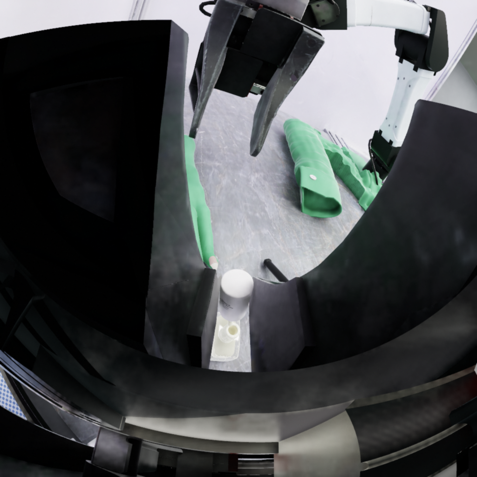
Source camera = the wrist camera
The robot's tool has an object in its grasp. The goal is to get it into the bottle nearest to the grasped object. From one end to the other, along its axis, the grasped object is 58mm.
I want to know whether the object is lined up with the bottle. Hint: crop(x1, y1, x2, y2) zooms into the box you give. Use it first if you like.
crop(170, 260, 270, 360)
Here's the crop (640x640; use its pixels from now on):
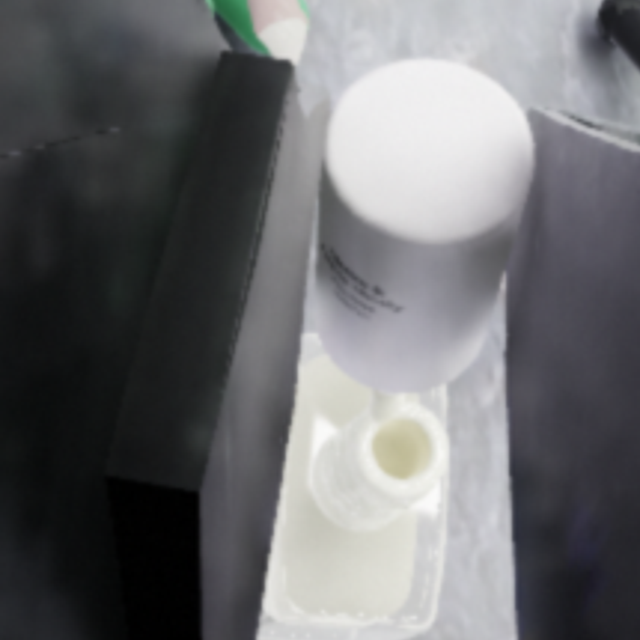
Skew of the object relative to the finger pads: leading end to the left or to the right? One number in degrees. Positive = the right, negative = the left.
0
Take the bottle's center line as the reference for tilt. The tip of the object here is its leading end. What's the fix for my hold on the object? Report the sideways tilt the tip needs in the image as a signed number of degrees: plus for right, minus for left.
-16°
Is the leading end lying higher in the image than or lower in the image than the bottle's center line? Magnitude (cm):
higher, 0.3 cm
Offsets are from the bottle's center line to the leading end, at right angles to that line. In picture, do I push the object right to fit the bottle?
Yes
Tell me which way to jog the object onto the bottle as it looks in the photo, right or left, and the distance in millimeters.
Right, 3 millimeters
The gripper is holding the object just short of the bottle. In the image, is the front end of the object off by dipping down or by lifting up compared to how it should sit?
down
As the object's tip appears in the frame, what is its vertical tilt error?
Tip tilted down
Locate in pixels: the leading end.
(384, 413)
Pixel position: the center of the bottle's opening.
(402, 447)
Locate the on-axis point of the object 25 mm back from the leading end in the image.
(399, 323)
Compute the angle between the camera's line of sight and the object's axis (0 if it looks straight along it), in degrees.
20°
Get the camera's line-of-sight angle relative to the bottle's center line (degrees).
26°
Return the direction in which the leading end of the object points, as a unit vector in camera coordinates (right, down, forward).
[-0.09, 0.65, 0.76]
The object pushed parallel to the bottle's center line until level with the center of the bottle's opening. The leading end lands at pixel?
(379, 417)
